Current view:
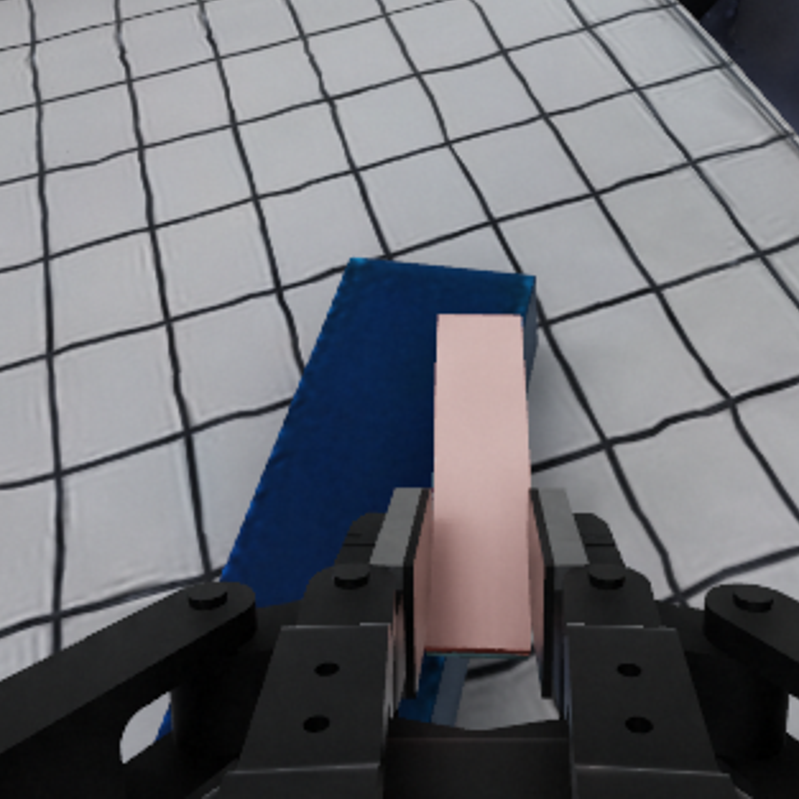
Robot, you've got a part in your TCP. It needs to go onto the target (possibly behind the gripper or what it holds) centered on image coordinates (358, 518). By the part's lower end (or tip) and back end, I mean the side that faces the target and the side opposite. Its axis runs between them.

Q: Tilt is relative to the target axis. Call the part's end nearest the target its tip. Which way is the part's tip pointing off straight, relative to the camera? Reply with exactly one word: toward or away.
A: away
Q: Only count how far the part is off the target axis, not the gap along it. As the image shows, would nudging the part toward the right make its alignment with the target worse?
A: Yes
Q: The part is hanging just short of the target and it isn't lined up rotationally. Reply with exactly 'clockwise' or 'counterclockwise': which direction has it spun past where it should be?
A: counterclockwise
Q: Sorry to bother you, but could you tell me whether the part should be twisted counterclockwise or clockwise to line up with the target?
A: Clockwise
